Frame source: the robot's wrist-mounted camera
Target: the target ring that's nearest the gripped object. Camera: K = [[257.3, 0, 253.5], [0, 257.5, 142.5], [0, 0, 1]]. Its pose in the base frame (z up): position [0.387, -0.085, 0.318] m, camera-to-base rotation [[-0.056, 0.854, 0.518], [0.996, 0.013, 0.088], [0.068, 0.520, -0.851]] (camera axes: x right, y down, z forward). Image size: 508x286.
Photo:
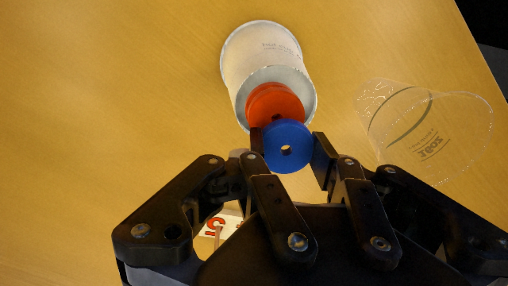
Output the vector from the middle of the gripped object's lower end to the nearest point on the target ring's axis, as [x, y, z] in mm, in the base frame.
[-16.4, -6.1, 0.0]
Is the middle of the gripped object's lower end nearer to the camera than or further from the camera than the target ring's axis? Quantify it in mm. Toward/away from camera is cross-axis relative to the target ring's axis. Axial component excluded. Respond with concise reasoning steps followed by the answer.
Leading end at (284, 143), target ring at (277, 119)
Gap along the axis ≈ 3.1 mm
Pushed straight on, it lands at (283, 141)
Its miss has a component of 22.7 px further from the camera
Scale that way ≈ 1.3 px/mm
Offset = 22.7 / 1.3 = 17.5 mm
Final answer: further, 17.5 mm
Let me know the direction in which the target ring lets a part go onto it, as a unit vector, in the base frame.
[0.00, 0.00, -1.00]
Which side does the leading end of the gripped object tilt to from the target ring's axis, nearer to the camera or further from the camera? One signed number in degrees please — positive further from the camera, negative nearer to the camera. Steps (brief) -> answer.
If it were straight, the gripped object would be seen about 33° from end-on
It's seen about 28° from end-on
Its back end leans 33 - 28 = 5° nearer to the camera, so its leading end points further from the camera
Final answer: 5
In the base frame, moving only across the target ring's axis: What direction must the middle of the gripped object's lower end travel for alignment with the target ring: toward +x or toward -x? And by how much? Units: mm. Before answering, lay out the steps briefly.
Move to the right ≈ 0.4 mm, along [-0.37, 0.93, 0.00]
Move further from the camera ≈ -17.5 mm, along [0.93, 0.37, 0.00]
x: 0.4 × -0.37 + -17.5 × 0.93 = -16.4 mm
Final answer: -x, 16.4 mm
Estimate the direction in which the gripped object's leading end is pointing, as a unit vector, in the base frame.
[0.07, 0.04, -1.00]
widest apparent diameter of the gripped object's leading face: 56 px
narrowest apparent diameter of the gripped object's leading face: 49 px
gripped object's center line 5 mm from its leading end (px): (285, 147)
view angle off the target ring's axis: 28 deg
